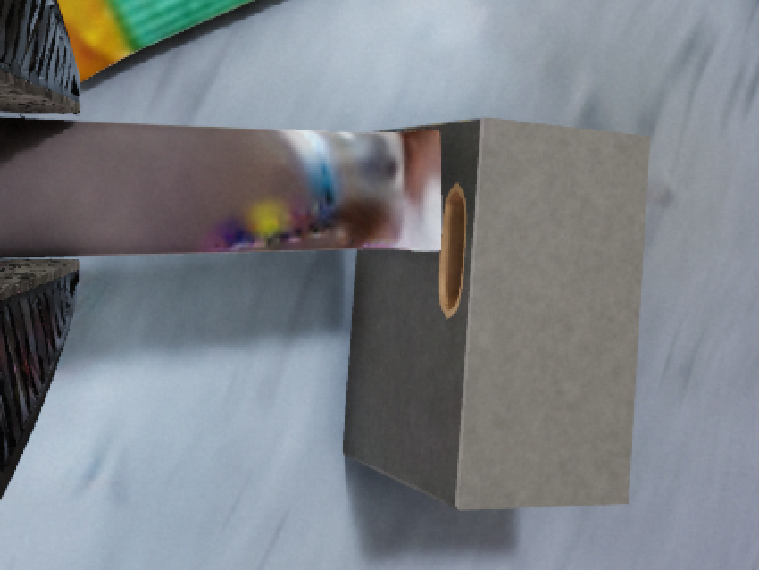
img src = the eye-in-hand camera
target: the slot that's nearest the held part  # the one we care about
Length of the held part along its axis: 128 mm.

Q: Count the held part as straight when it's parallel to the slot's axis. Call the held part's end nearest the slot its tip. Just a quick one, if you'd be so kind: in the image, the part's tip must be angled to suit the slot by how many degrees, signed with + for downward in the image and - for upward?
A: +4°

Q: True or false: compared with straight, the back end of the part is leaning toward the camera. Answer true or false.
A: true

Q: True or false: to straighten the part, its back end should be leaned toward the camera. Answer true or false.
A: false

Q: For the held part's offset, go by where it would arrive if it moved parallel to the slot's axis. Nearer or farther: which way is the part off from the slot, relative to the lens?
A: Nearer

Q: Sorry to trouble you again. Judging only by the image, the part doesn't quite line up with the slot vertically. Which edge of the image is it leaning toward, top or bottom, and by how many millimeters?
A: Top, 11.0 mm
